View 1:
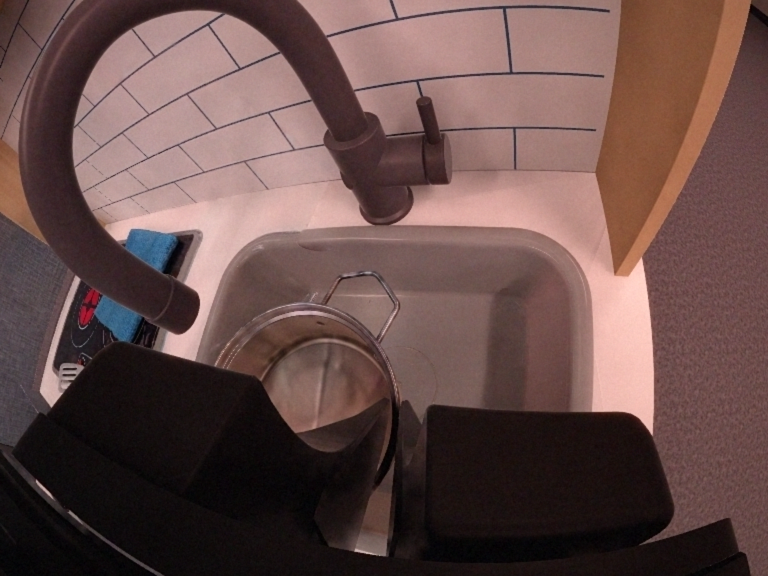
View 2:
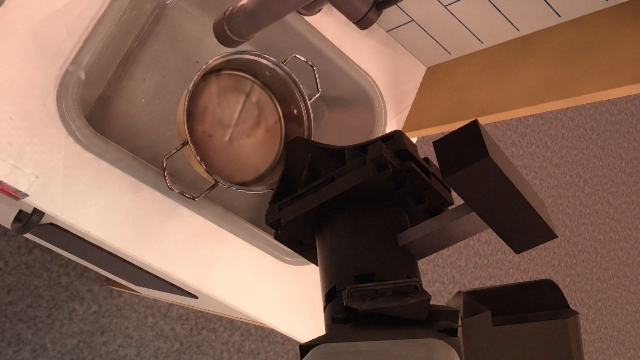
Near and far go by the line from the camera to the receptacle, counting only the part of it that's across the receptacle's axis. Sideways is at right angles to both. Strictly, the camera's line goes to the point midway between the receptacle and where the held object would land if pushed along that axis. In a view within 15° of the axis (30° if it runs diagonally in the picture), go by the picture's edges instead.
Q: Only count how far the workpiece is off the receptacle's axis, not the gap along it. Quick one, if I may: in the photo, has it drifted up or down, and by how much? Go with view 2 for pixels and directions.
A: Down, 12 mm
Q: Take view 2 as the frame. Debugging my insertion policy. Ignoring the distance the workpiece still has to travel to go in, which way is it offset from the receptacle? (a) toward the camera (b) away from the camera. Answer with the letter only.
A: a
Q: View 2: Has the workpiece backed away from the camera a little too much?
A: No
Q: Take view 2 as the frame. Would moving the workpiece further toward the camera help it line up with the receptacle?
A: No
